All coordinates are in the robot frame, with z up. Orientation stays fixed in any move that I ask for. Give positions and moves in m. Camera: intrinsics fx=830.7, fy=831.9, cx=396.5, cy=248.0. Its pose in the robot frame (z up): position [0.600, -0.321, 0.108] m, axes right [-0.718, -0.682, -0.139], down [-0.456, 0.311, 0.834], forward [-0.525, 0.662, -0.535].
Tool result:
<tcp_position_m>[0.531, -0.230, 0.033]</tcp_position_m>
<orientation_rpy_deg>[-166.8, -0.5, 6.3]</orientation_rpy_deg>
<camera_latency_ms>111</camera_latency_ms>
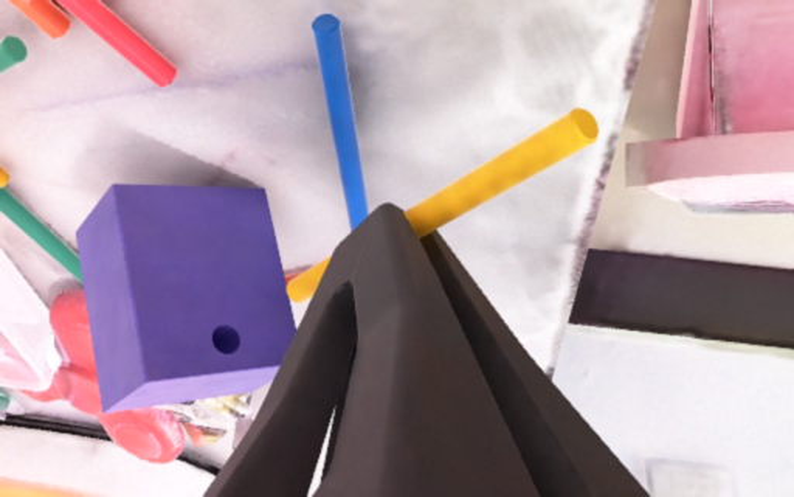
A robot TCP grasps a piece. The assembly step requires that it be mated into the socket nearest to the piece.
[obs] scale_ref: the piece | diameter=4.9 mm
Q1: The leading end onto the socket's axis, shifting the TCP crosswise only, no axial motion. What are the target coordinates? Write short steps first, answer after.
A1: Now at [0.531, -0.230, 0.033]
Move by [0.004, 0.001, 0.006]
x: 0.531 + 0.004 = 0.535
y: -0.230 + 0.001 = -0.229
z: 0.033 + 0.006 = 0.039
So: [0.535, -0.229, 0.039]
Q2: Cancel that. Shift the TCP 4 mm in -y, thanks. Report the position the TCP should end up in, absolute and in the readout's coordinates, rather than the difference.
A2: [0.531, -0.234, 0.033]
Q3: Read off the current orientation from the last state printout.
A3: [-166.8, -0.5, 6.3]
